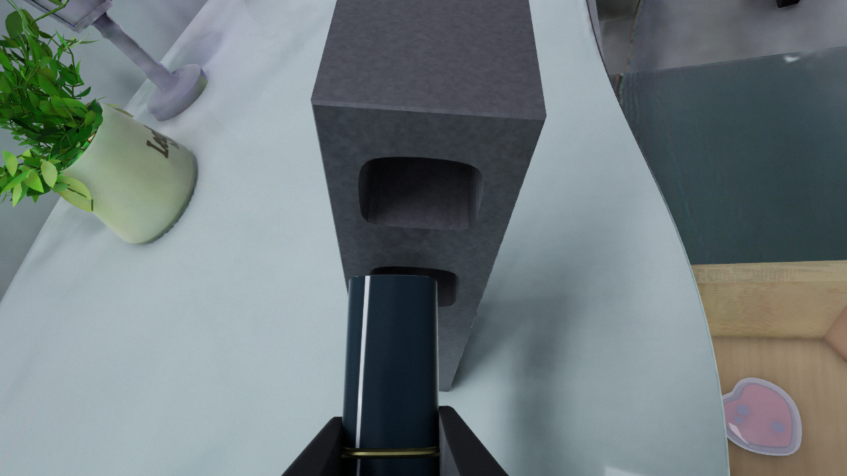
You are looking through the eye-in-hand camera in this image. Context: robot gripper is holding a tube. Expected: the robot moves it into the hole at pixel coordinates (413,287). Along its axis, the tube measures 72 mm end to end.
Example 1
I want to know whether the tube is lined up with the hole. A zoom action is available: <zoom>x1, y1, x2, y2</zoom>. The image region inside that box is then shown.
<zoom>180, 66, 590, 476</zoom>
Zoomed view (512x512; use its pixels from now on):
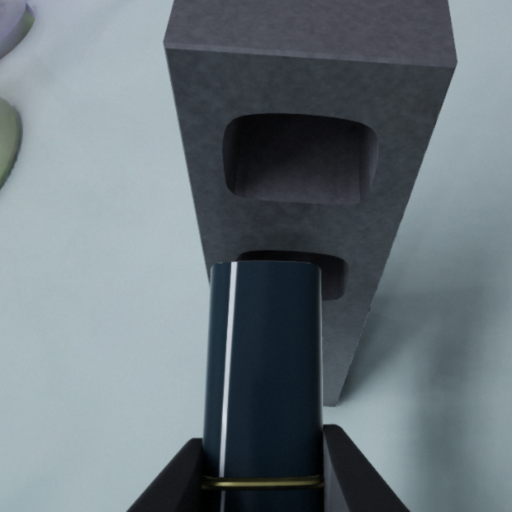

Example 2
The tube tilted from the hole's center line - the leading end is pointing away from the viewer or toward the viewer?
Toward

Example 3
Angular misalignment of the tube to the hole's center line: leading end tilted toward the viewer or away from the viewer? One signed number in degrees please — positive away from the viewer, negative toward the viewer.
-14.4

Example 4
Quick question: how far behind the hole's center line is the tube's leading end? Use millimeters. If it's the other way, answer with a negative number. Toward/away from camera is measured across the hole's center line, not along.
-13.3

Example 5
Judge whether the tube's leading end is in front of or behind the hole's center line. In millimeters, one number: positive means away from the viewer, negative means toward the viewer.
-13.3

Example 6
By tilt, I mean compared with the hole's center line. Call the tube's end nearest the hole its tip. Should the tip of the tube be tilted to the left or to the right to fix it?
The tip should be tilted to the right.

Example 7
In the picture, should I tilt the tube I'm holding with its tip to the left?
No
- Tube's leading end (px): (266, 271)
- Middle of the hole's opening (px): (291, 276)
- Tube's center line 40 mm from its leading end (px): (262, 497)
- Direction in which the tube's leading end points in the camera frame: [0.00, -0.95, 0.33]
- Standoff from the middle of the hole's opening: 6.1 mm
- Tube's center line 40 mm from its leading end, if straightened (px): (246, 496)
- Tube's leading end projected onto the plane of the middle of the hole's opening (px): (268, 244)
